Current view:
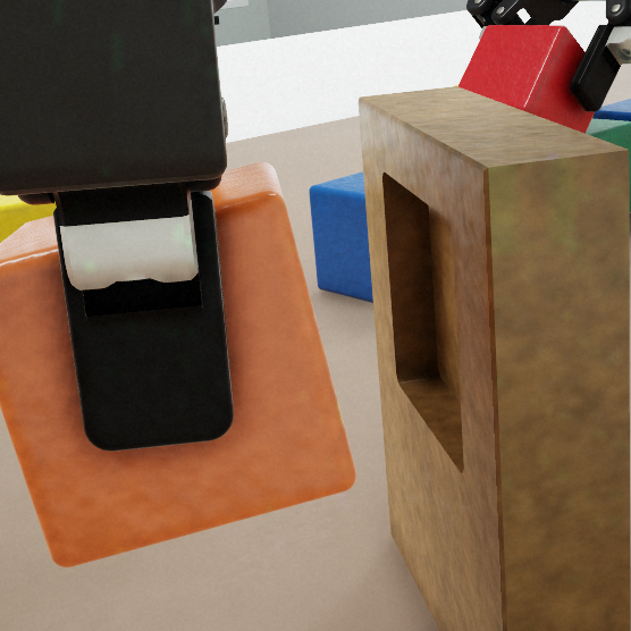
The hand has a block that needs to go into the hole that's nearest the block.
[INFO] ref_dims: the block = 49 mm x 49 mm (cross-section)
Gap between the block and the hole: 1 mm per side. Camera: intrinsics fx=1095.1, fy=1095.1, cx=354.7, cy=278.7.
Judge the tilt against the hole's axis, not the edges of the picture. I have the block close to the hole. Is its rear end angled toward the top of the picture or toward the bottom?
Bottom

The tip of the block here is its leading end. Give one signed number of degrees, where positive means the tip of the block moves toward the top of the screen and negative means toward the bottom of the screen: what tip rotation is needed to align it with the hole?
-6.6

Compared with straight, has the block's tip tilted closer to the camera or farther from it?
Closer to the camera.

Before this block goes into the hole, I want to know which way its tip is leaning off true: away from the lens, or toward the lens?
Toward the lens

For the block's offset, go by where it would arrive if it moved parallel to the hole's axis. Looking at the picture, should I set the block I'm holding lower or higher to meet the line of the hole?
lower

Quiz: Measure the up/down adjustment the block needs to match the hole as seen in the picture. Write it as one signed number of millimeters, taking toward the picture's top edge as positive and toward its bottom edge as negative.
-3.8 mm

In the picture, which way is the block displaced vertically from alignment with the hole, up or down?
Up

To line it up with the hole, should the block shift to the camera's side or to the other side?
the other side

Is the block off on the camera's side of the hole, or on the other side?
the camera's side

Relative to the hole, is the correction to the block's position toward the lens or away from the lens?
Away from the lens
